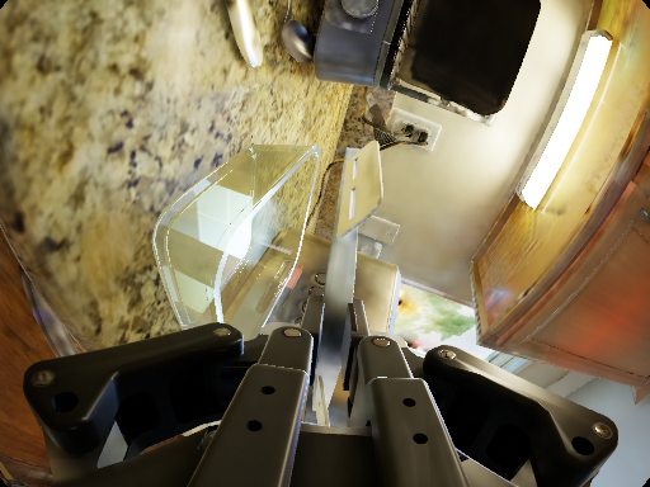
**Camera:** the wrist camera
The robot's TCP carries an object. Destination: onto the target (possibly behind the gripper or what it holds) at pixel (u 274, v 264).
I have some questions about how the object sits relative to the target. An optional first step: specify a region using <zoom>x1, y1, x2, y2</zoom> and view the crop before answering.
<zoom>70, 50, 470, 450</zoom>
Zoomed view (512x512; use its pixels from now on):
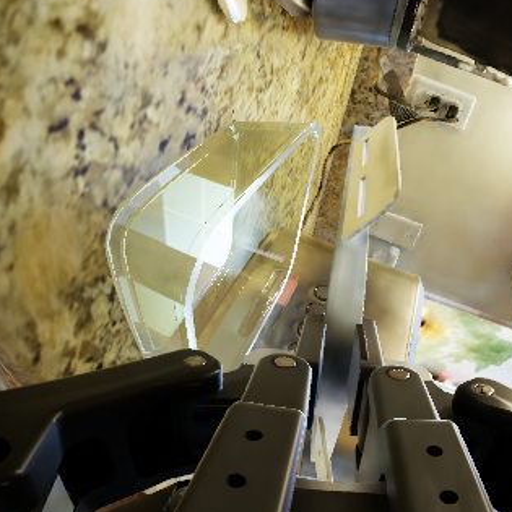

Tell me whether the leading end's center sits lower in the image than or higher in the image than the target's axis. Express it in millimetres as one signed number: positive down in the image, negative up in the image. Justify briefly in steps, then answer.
Leading end at [332, 299], target at [262, 274]
Gap along the axis ≈ 46.8 mm
Pushed straight on, it lands at [262, 273]
Its miss has a component of 1.3 px up in the image
Scale that way ≈ 1.58 px/mm
Offset = 1.3 / 1.58 = 0.8 mm
Answer: -0.8

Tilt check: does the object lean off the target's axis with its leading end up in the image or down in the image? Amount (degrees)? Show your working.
Leading end at [332, 299]
20 mm back along its center line: [364, 303]
If it were straight, that would be at [363, 311]
The difference has a component of 7.4 px up in the image
At about 1.62 px/mm, that's 7.4 / 1.62 = 4.6 mm
Its tail end leans asin(4.6 / 20) = 13° that way, so its leading end points down in the image
Answer: Down, 13 degrees
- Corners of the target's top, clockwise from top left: [327, 109], [291, 274], [208, 429], [174, 271]
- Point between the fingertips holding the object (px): [336, 343]
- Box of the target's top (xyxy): [174, 109, 327, 429]
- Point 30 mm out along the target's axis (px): [306, 291]
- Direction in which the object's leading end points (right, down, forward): [-0.99, -0.12, 0.05]
